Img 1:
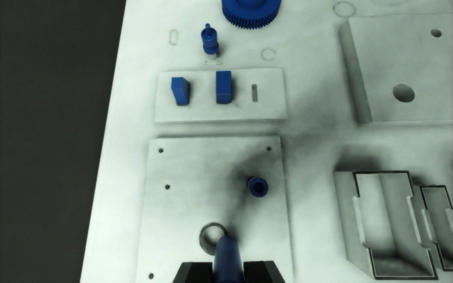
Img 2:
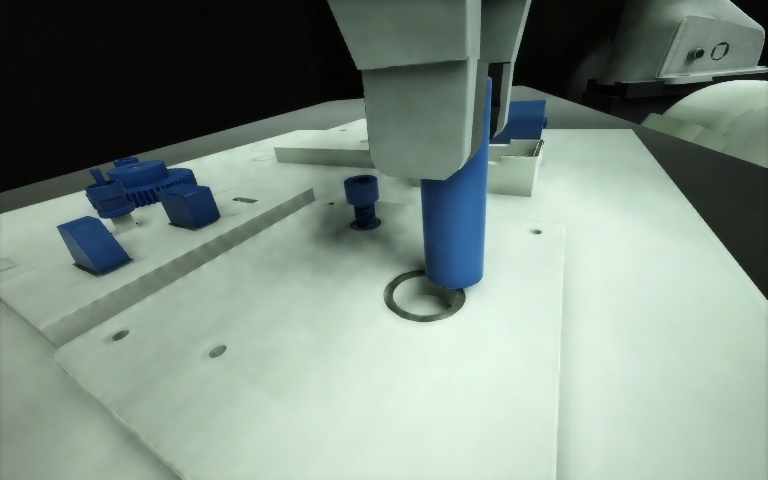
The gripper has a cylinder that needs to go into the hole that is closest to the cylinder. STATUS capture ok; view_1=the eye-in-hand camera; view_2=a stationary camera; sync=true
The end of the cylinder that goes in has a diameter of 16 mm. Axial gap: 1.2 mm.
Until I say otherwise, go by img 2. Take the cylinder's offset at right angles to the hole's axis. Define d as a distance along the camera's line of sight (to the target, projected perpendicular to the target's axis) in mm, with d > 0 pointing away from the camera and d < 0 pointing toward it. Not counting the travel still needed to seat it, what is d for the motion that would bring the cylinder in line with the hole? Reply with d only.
-8
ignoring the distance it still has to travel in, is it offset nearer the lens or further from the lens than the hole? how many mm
further from the lens, 8 mm
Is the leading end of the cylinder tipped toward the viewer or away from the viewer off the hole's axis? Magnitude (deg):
Toward, 2°
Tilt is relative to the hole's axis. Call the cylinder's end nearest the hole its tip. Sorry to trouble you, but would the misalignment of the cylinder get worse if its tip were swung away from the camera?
No
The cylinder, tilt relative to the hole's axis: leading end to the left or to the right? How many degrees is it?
Right, 1°
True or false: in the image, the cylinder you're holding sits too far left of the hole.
False
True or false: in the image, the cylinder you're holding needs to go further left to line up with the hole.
True
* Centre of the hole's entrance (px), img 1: (213, 238)
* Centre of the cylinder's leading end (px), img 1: (227, 247)
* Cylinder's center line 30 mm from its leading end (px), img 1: (227, 274)
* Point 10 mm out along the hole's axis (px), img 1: (212, 245)
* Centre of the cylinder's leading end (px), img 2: (453, 273)
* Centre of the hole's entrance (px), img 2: (424, 292)
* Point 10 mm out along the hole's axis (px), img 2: (423, 262)
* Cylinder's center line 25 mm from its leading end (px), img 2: (453, 189)
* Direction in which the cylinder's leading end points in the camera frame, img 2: [0.11, 0.89, 0.45]
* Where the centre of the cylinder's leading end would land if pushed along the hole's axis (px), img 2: (453, 276)
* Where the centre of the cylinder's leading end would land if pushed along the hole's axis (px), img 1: (227, 246)
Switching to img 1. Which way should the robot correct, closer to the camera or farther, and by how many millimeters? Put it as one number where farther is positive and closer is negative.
-3 mm
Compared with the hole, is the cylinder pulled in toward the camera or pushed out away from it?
Pushed out
